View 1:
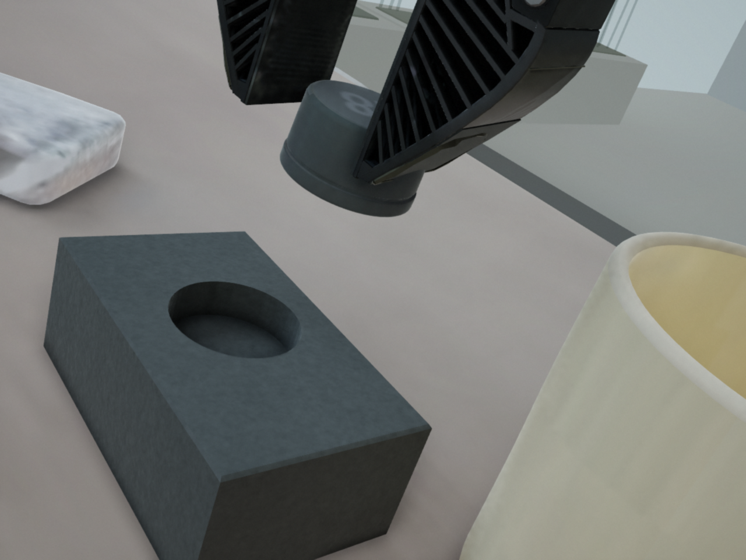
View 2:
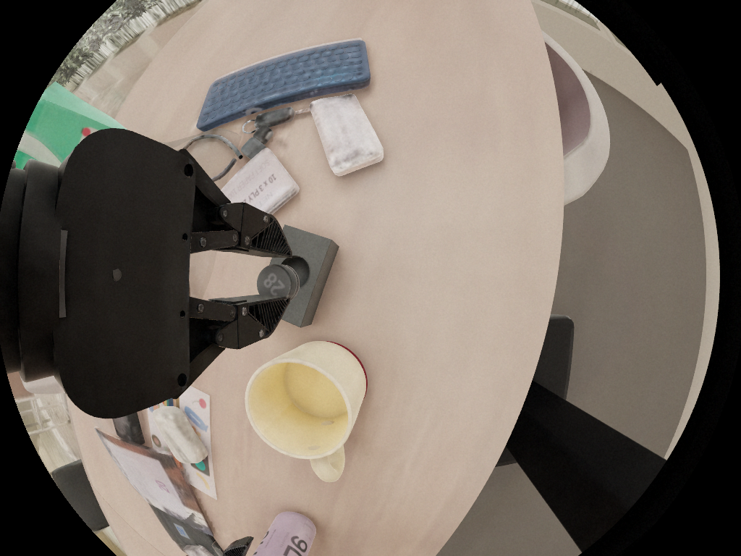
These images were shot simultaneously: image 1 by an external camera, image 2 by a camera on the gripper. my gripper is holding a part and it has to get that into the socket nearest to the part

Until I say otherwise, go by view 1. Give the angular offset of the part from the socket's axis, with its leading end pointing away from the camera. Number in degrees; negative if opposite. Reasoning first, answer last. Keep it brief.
If it were straight, the part would be seen about 70° from end-on
It's seen about 69° from end-on
Its tail end leans 70 - 69 = 1° closer to the camera, so its leading end points farther from the camera
Final answer: 1
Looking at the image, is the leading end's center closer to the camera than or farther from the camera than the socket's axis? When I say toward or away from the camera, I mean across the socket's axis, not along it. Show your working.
View 1: leading end at [345, 180], socket at [236, 317]
View 2: leading end at [282, 283], socket at [293, 272]
Let g be the gap along the axis, d the offset away from view 1's camera, and s the offset to the right in view 1
s ≈ 15.2 mm
In view 1 it looks 34.8 mm out along the axis: 0.85 g + 0.53 d - 0.02 s = 34.8
In view 2 it looks 6.9 mm out along the axis: 0.39 g - 0.65 d - 0.66 s = 6.9
Solving: g = 41.9 mm, d = -0.9 mm
Final answer: closer
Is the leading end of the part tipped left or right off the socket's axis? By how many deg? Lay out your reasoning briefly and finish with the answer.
Leading end at [345, 180]
10 mm back along its center line: [362, 140]
If it were straight, that would be at [359, 138]
The difference has a component of 3.5 px right
At about 4.7 px/mm, that's 3.5 / 4.7 = 0.7 mm
Its tail end leans asin(0.7 / 10) = 4° that way, so its leading end points left
Final answer: left, 4°
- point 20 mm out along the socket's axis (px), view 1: [255, 245]
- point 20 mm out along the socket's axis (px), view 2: [285, 270]
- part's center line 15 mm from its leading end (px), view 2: [274, 284]
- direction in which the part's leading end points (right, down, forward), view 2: [0.07, 0.00, 1.00]
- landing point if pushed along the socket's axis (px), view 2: [300, 286]
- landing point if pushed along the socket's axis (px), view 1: [296, 336]
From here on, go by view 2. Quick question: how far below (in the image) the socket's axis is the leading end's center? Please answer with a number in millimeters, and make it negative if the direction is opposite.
12.0
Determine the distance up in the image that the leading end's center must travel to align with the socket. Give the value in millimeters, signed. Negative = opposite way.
12.0
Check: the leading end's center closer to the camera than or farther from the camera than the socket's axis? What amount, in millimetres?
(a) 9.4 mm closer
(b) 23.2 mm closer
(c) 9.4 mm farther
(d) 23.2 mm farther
a
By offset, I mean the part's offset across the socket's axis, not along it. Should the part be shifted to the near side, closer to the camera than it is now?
No
